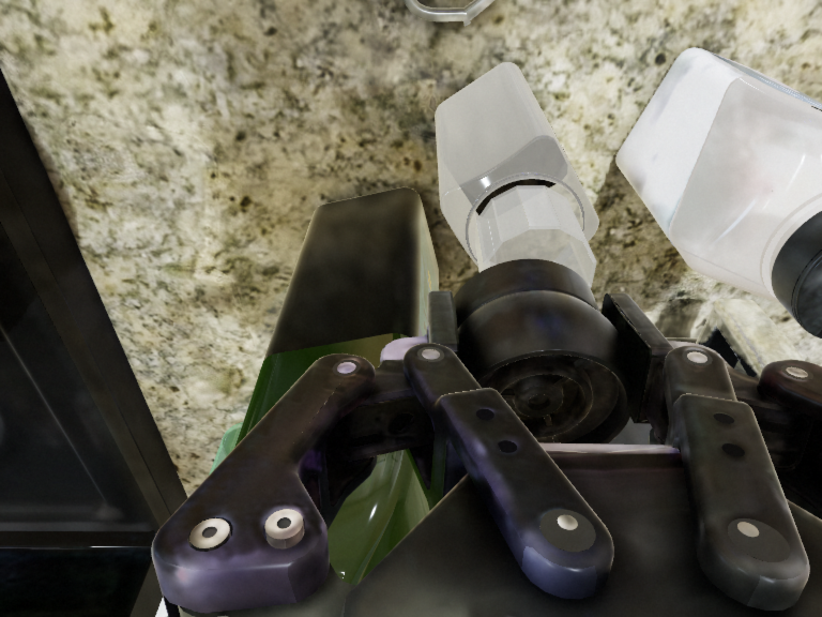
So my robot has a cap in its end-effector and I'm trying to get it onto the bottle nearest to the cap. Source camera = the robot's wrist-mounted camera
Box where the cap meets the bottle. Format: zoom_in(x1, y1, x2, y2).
zoom_in(350, 150, 710, 510)
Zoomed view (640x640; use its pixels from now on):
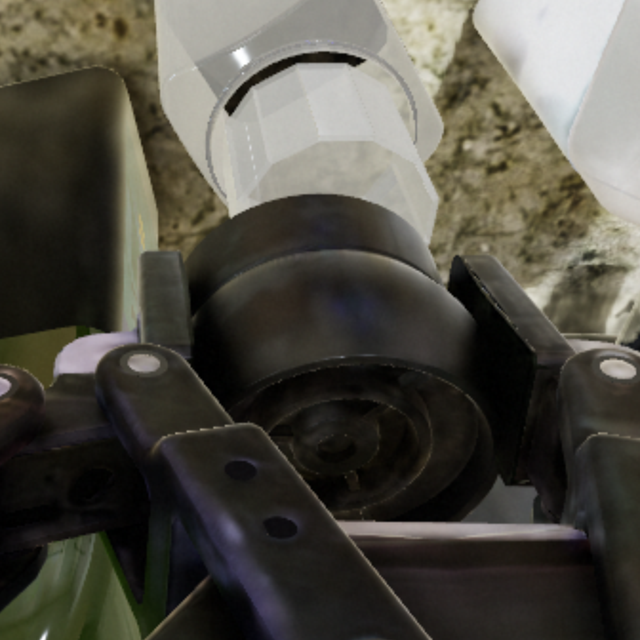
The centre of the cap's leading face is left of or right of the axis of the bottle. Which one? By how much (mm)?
Left, 9.6 mm
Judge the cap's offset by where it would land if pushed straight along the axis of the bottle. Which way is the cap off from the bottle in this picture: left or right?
left
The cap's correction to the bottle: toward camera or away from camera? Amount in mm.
Away from camera, 5.3 mm.
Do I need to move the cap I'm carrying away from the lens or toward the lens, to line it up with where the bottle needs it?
I need to move it away from the lens.
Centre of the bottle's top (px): (334, 222)
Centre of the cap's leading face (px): (302, 302)
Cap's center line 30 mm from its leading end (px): (331, 426)
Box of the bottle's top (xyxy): [234, 133, 437, 300]
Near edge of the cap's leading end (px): (272, 198)
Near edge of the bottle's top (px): (313, 137)
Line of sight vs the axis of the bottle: 35 degrees
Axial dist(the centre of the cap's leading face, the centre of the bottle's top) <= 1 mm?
No
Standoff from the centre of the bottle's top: 28.6 mm
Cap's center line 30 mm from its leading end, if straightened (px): (329, 421)
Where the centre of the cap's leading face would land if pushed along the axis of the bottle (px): (282, 214)
